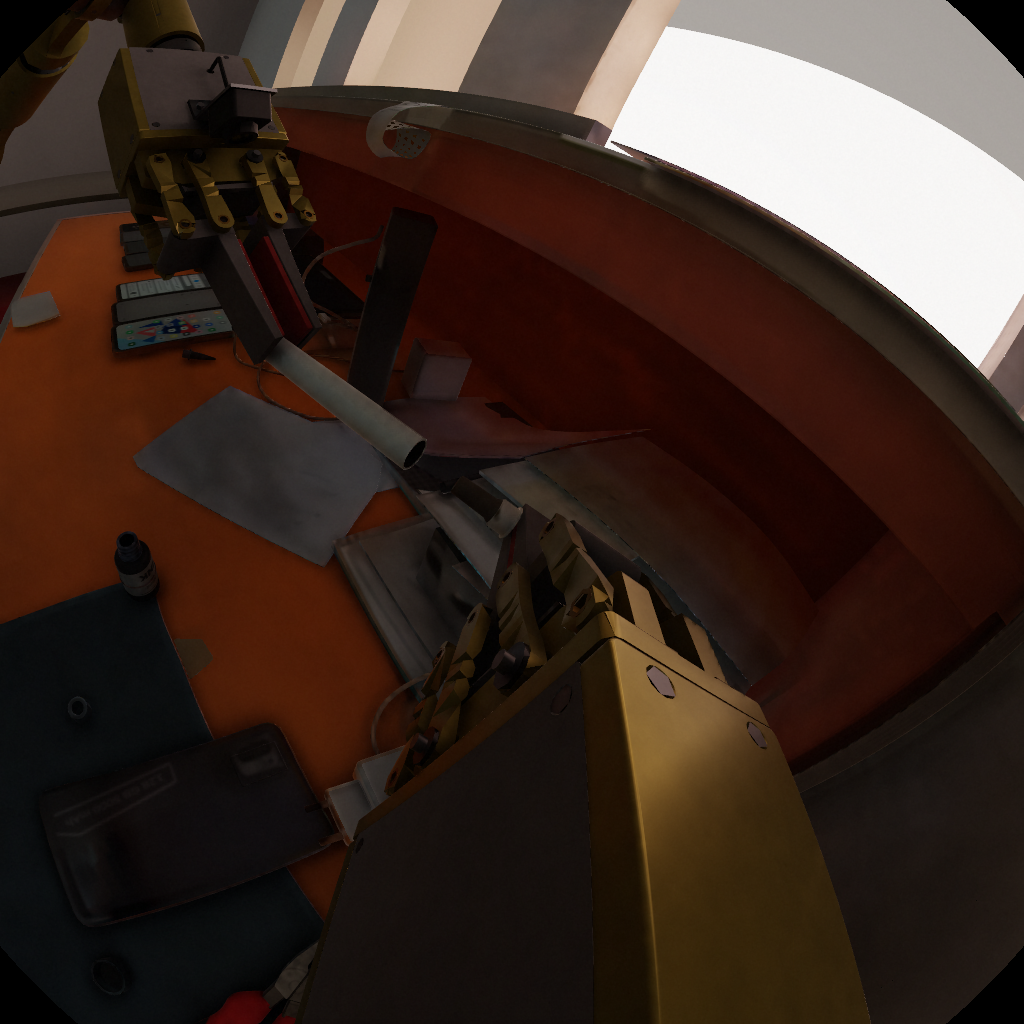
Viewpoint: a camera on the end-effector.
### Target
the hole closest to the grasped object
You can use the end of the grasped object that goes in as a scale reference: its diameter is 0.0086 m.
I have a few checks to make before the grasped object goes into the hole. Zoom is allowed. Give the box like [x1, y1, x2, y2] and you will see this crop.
[370, 390, 540, 560]
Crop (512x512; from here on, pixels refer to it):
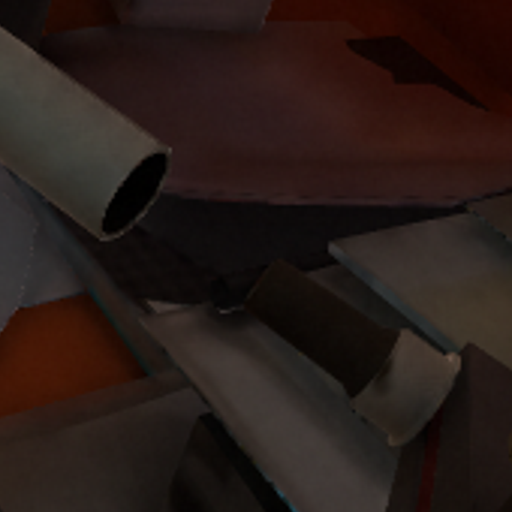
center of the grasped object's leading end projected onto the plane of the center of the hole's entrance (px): (144, 196)
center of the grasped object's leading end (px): (259, 281)
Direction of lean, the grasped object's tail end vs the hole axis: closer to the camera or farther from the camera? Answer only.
farther
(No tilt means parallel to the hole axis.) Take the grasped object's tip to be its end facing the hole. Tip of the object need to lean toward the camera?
No
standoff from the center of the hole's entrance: 19.7 mm
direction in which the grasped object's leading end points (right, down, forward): [-0.79, -0.58, -0.21]
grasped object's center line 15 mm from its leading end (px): (352, 348)
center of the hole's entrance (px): (135, 194)
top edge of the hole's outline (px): (165, 154)
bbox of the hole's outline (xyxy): [103, 152, 168, 235]
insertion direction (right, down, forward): [-0.80, -0.58, 0.12]
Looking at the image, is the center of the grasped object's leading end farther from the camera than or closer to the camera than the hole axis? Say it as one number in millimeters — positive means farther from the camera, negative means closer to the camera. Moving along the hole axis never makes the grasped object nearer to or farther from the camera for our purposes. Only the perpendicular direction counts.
3.3
